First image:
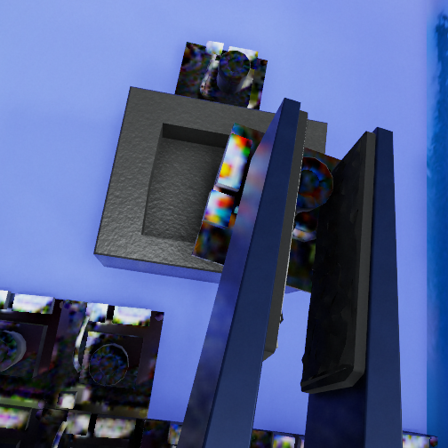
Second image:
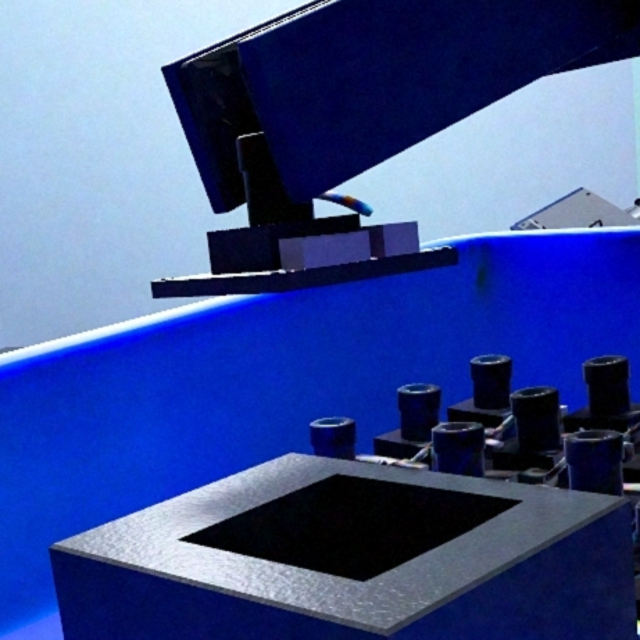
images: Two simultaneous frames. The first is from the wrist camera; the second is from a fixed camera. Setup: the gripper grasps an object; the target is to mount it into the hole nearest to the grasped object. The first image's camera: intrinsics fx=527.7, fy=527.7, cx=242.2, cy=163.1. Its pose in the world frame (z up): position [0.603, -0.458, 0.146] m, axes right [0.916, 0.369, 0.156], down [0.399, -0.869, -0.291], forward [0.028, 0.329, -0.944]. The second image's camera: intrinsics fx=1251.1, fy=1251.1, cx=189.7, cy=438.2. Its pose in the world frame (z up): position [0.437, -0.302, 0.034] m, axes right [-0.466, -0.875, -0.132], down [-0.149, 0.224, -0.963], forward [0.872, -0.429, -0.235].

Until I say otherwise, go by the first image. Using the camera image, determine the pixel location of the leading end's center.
(277,210)

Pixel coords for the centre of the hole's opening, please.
(209,186)

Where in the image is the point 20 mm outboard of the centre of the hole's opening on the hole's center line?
(215,170)

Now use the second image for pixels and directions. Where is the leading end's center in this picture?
(301,281)

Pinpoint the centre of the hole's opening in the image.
(350,520)

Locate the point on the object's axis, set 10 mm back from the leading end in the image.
(295,223)

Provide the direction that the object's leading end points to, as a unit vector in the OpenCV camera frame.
[0.12, 0.98, 0.16]

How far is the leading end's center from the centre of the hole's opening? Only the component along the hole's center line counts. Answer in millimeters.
36.9 mm

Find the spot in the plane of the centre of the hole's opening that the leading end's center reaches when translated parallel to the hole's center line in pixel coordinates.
(324,485)

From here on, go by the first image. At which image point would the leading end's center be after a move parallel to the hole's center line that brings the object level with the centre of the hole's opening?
(253,232)

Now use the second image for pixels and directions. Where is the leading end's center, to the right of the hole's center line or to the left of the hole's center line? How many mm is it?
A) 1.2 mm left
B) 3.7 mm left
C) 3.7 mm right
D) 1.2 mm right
B

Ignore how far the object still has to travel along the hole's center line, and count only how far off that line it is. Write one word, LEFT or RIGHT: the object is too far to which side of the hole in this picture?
LEFT

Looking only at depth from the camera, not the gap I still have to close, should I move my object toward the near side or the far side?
Toward the near side.

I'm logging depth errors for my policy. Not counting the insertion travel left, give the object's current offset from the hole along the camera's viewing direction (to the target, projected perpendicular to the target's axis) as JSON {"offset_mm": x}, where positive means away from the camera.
{"offset_mm": 21.7}

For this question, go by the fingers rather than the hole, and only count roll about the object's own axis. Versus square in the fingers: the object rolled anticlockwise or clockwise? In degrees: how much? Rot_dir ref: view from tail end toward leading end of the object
clockwise, 3°

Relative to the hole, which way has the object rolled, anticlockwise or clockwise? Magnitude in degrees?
clockwise, 8°

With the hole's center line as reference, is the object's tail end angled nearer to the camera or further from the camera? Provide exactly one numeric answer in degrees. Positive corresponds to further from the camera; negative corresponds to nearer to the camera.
+4
